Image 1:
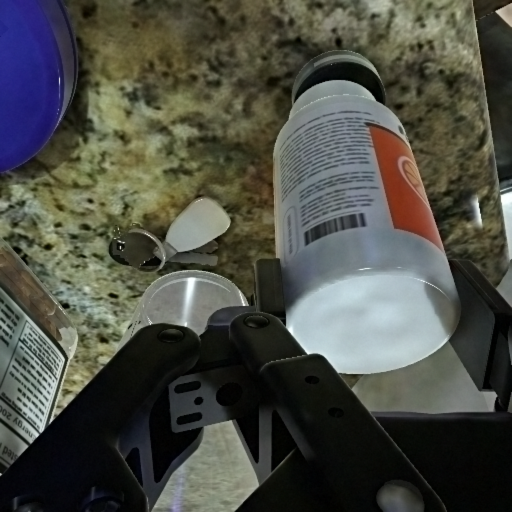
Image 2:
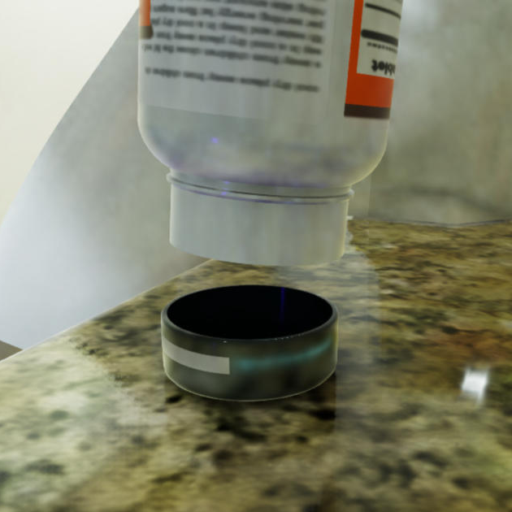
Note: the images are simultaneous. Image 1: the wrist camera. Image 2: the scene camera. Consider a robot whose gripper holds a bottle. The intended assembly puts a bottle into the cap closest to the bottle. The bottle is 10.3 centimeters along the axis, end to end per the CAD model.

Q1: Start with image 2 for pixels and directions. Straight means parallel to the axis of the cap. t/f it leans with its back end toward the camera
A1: false

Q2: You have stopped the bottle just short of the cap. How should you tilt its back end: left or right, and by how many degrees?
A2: Left, 4°

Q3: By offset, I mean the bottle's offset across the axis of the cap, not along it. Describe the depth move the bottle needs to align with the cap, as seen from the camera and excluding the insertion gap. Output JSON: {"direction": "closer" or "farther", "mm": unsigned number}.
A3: {"direction": "farther", "mm": 4.7}

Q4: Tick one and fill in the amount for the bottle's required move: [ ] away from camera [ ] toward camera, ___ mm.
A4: Away from camera, 4.7 mm

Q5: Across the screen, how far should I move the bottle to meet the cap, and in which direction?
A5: 1.7 mm to the left
